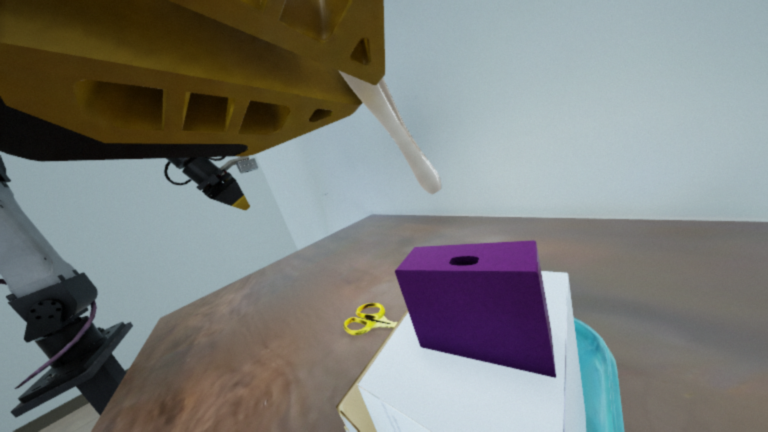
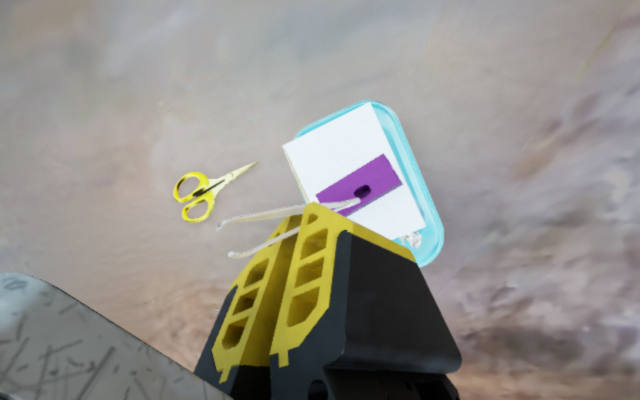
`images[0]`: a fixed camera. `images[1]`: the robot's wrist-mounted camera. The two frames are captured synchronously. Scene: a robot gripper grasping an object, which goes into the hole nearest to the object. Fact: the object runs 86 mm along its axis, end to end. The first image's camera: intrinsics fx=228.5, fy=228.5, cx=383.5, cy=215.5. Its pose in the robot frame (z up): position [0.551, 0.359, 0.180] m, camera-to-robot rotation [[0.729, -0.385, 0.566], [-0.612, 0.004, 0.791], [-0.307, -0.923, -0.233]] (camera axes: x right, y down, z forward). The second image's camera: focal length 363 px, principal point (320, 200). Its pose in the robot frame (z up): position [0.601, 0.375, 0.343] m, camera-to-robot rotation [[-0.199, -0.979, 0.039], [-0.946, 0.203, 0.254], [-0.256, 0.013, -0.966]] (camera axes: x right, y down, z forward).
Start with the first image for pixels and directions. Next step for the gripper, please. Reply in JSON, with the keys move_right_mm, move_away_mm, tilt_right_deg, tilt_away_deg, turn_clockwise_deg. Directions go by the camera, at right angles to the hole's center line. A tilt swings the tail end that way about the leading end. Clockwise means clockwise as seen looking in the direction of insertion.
{"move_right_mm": 2.6, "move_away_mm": 4.0, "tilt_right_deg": 17, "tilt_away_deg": -10, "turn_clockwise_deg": 0}
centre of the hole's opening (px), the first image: (463, 260)
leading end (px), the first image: (436, 191)
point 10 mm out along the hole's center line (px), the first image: (456, 234)
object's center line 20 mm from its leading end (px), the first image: (401, 135)
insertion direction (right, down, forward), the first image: [0.31, 0.92, 0.23]
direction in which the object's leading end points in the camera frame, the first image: [0.53, 0.85, -0.01]
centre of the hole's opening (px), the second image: (362, 192)
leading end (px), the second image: (357, 200)
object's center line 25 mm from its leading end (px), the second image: (331, 208)
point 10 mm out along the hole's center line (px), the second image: (359, 191)
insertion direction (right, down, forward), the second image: [0.26, -0.01, 0.97]
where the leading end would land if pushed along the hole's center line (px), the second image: (364, 200)
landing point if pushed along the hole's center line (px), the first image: (457, 268)
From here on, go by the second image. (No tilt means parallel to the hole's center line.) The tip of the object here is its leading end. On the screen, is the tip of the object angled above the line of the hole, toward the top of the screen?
Yes
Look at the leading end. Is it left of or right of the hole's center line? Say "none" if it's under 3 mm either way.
none
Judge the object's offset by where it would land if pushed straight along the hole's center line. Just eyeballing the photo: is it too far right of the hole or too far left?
It's too far right.
